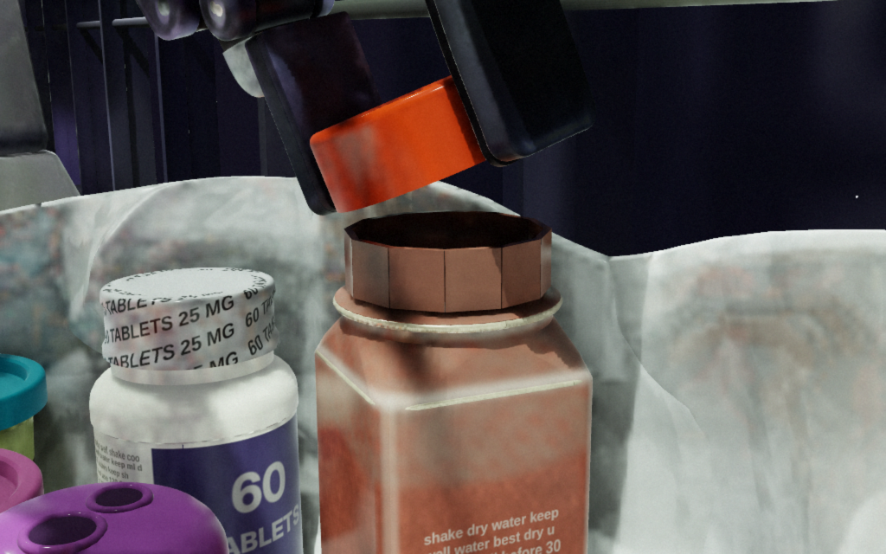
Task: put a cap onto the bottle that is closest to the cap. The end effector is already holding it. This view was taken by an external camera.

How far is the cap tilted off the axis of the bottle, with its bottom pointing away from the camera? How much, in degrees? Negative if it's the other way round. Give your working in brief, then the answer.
If it were straight, the cap would be seen about 83° from end-on
It's seen about 84° from end-on
Its tail end leans 84 - 83 = 1° away from the camera, so its bottom points toward the camera
Final answer: -1

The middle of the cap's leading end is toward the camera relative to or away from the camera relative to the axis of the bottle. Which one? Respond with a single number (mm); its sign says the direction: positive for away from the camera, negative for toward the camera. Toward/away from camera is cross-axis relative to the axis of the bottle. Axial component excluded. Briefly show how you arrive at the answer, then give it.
Bottom at [449, 165], bottle at [447, 227]
Gap along the axis ≈ 11.4 mm
Pushed straight on, it lands at [449, 227]
Its miss has a component of 0.4 px away from the camera
Scale that way ≈ 1.0 px/mm
Offset = 0.4 / 1.0 = 0.4 mm
Final answer: 0.4

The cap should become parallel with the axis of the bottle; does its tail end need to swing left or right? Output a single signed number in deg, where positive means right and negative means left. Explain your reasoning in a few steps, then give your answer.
Bottom at [449, 165]
10 mm back along its center line: [427, 113]
If it were straight, that would be at [448, 109]
The difference has a component of 21.3 px left
At about 5.58 px/mm, that's 21.3 / 5.58 = 3.8 mm
Its tail end leans asin(3.8 / 10) = 22° that way, so its bottom points right
Final answer: 22

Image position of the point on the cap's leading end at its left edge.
[338, 211]

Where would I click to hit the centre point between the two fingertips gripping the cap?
[452, 190]

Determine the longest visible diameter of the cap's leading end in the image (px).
243 px

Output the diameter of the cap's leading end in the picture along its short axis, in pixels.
24 px

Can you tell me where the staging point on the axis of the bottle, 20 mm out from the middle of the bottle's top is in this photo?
[447, 117]

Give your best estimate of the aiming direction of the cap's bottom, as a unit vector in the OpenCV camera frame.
[0.39, 0.90, 0.19]

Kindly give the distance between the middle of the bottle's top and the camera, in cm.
19.1 cm

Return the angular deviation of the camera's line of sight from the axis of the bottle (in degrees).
79°

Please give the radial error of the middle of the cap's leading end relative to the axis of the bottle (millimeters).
0.5 mm
